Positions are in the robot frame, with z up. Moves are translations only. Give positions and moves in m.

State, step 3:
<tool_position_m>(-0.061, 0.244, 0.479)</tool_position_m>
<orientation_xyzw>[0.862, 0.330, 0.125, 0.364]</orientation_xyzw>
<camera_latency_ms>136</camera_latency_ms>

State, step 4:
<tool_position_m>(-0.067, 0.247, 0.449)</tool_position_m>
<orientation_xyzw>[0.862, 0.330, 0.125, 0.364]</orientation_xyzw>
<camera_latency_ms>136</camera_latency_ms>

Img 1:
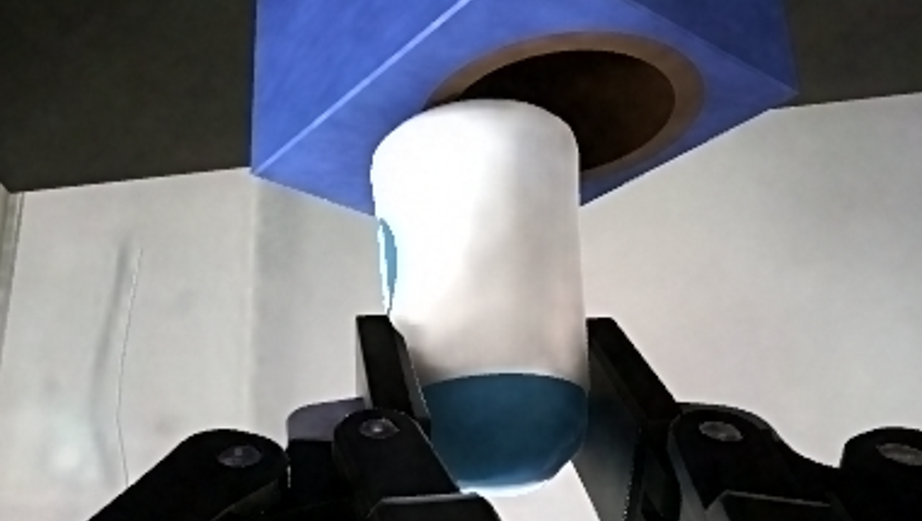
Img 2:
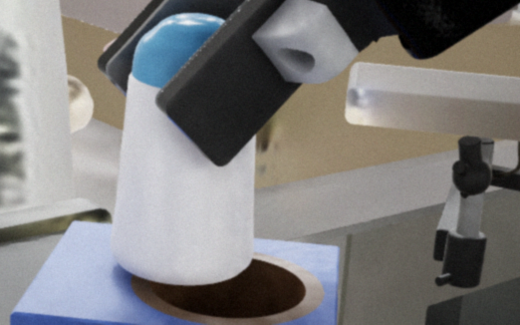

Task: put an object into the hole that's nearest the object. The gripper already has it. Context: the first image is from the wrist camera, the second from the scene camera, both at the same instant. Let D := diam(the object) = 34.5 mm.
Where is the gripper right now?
(-0.067, 0.247, 0.449)
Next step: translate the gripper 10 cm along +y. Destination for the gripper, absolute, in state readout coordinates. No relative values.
(-0.067, 0.347, 0.449)
